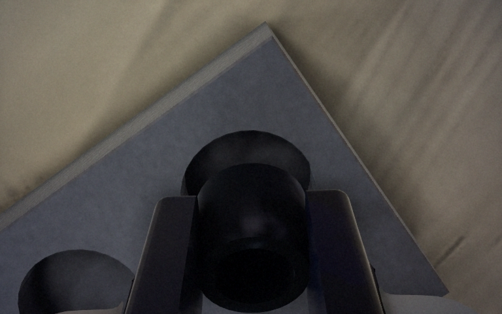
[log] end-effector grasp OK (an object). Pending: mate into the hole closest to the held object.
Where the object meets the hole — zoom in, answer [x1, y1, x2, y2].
[110, 64, 360, 314]
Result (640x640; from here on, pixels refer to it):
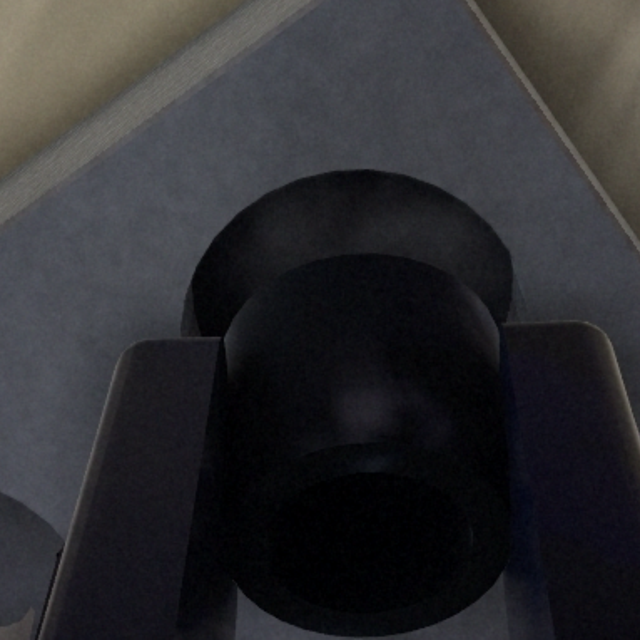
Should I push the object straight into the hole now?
No. Tilt the object's back end 18° toward the viewer, pivoting on its leading end. Then slide it straight in.
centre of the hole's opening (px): (355, 336)
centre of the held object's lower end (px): (361, 364)
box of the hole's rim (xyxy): [180, 169, 528, 492]
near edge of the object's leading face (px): (354, 252)
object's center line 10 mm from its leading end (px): (365, 464)
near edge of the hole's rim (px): (345, 167)
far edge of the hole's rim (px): (364, 493)
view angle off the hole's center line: 23°
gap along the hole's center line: 3.6 mm
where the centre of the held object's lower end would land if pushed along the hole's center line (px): (360, 344)
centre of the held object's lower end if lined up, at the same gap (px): (356, 356)
